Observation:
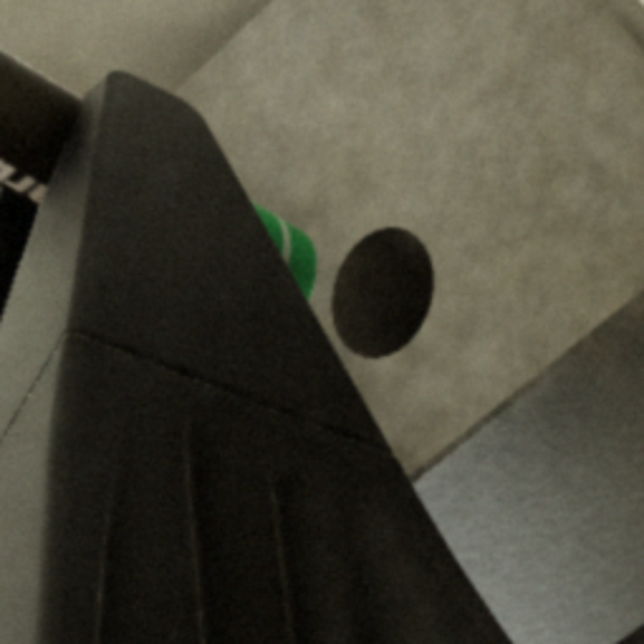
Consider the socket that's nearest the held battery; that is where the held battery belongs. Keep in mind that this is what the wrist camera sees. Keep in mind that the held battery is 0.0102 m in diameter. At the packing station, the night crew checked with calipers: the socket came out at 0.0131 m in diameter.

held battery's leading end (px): (284, 284)
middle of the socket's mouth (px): (381, 290)
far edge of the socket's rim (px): (340, 266)
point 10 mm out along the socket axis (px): (315, 249)
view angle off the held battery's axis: 55°
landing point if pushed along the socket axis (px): (368, 336)
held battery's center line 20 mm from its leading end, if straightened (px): (135, 193)
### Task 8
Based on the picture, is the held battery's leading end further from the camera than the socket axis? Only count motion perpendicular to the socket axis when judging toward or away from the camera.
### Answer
no
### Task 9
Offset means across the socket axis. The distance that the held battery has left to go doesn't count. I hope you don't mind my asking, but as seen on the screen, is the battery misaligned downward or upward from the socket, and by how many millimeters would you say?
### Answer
Downward, 4.4 mm
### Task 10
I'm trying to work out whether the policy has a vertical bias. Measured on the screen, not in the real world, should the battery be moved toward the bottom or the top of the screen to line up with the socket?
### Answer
Top
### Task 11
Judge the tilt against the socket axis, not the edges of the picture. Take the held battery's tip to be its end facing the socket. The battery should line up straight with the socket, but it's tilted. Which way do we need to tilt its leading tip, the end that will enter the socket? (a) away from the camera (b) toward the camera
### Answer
a
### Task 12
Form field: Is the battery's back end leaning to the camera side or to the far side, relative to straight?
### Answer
The back end leans 7° to the far side.
